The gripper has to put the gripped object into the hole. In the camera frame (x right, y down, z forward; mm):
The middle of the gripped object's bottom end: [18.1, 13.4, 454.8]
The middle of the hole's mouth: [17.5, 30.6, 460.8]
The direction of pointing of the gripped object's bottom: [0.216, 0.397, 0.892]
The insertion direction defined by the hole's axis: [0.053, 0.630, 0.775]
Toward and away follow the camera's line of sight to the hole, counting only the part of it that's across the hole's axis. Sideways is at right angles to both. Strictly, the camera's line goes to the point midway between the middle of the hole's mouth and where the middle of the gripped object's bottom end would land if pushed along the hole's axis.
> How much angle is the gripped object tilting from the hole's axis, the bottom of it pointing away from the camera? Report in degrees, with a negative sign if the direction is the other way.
15
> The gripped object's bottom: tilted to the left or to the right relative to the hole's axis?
Right
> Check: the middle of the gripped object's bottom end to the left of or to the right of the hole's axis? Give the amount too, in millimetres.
1.5 mm right
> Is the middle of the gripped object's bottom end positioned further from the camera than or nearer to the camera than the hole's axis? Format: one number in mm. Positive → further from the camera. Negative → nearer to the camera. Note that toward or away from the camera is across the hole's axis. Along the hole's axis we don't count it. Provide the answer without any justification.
9.5
